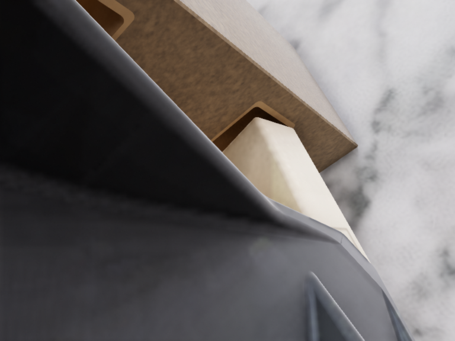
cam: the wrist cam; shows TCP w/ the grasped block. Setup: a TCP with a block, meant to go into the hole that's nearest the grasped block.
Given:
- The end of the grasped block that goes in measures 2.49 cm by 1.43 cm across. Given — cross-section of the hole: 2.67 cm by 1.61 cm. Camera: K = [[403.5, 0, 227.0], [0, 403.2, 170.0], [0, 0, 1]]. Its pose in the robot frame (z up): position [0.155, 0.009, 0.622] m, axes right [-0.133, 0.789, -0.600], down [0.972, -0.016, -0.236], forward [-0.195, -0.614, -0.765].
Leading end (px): (243, 153)
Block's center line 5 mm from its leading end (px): (250, 169)
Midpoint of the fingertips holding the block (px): (298, 282)
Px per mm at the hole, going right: 3.9
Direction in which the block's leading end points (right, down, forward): [-0.34, -0.79, 0.52]
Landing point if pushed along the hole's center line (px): (240, 147)

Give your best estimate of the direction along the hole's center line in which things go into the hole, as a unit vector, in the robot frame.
[-0.83, -0.56, 0.00]

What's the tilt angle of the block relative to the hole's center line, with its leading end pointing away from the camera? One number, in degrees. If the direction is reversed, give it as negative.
+1

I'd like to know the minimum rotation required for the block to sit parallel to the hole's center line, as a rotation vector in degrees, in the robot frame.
[0, 0, -1]

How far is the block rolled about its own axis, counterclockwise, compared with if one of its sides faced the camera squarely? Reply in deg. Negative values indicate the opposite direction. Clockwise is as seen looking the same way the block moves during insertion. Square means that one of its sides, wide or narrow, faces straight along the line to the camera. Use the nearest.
+35

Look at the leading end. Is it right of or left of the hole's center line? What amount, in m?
0.0016 m right

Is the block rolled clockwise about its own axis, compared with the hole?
No

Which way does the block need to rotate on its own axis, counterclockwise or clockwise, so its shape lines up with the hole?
Clockwise
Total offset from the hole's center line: 0.0017 m
